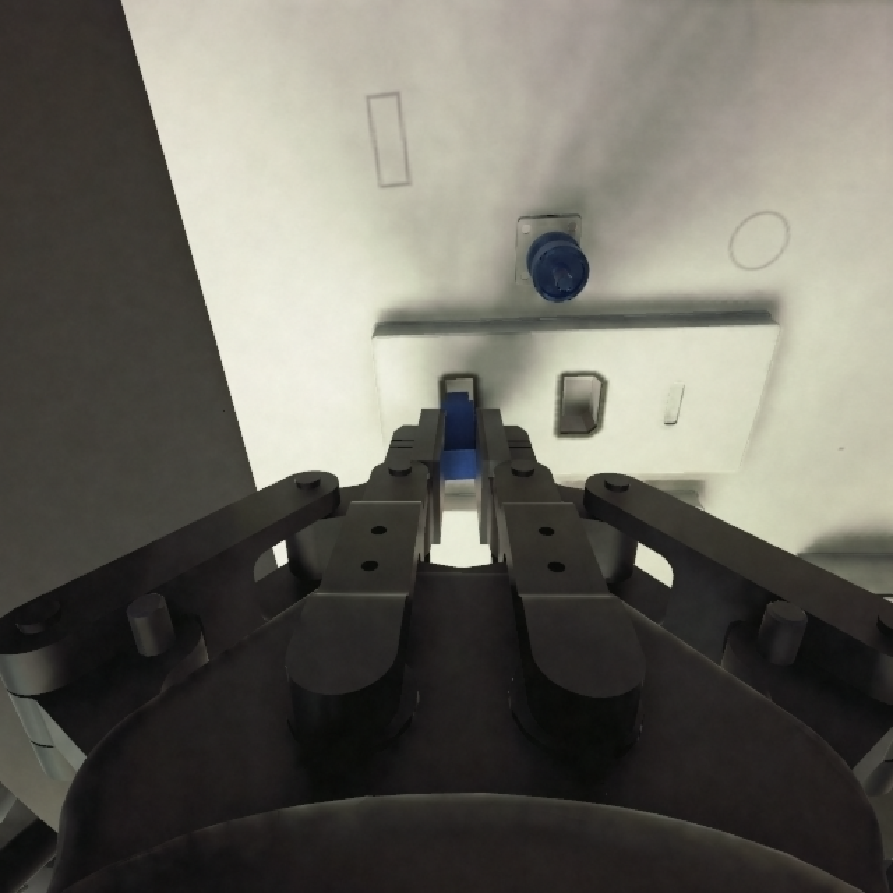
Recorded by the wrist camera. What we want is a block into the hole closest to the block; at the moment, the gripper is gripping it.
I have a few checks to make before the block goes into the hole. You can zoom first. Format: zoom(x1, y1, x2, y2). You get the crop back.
zoom(400, 350, 550, 500)
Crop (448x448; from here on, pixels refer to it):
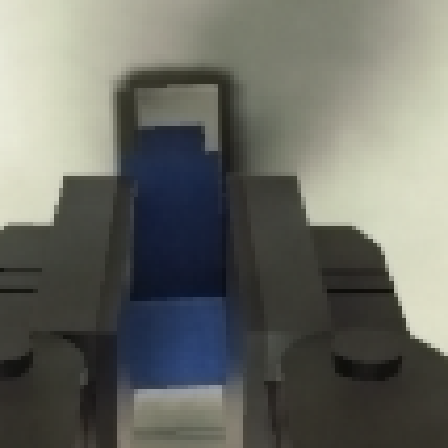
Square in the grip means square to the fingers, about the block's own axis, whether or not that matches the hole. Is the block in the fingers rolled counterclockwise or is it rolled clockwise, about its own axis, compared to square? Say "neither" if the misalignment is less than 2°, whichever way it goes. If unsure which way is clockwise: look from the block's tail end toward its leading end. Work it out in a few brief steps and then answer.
Across its leading end, its midline runs from (148, 204) to (210, 200)
Square in the fingers, that would run from (148, 202) to (210, 202)
So it's rolled about 5° counterclockwise
Answer: counterclockwise
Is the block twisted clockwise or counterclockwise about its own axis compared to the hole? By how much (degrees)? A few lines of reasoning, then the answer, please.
Across its leading end, its midline runs from (148, 204) to (210, 200)
Matched to the hole, that would run from (148, 203) to (210, 202)
So it's rolled about 4° counterclockwise
Answer: counterclockwise, 4°
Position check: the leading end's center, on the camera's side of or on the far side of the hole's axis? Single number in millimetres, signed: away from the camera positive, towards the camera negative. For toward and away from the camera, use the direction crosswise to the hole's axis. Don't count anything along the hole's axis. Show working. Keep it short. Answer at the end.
Leading end at (179, 202), hole at (180, 174)
Gap along the axis ≈ 3.2 mm
Pushed straight in, it lands at (179, 187)
Its miss has a component of 12.9 px away from the camera
Scale that way ≈ 8.48 px/mm
Offset = 12.9 / 8.48 = 1.5 mm
Answer: 1.5
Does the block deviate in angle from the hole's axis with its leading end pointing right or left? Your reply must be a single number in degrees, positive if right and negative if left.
0
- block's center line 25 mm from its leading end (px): (178, 337)
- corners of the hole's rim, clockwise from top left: (136, 88), (221, 87), (222, 255), (141, 256)
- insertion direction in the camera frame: [0.03, -0.54, 0.84]
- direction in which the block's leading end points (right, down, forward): [0.03, -0.53, 0.85]
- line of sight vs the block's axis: 29°
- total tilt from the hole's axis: 1°
